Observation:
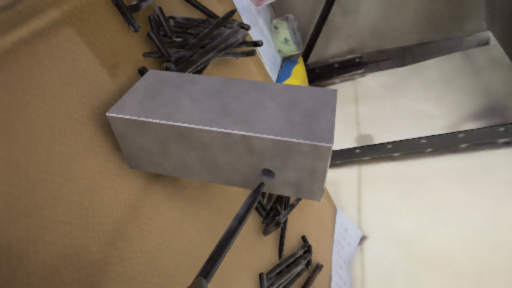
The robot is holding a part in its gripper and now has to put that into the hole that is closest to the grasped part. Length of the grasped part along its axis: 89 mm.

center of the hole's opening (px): (266, 174)
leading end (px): (263, 183)
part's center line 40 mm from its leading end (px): (207, 271)
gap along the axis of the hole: 1.3 mm
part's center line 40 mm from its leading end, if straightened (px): (235, 278)

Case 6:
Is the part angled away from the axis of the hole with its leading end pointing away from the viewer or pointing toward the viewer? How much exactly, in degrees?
toward, 9 degrees

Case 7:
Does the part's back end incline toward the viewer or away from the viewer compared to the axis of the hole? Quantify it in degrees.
away, 9 degrees

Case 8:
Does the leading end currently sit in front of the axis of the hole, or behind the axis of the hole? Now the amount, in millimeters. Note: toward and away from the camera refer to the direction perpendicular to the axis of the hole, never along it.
behind, 4.3 mm

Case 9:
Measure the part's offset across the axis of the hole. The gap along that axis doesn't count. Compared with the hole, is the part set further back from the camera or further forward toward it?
Further back

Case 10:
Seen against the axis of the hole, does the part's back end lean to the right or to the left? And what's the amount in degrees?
left, 14 degrees
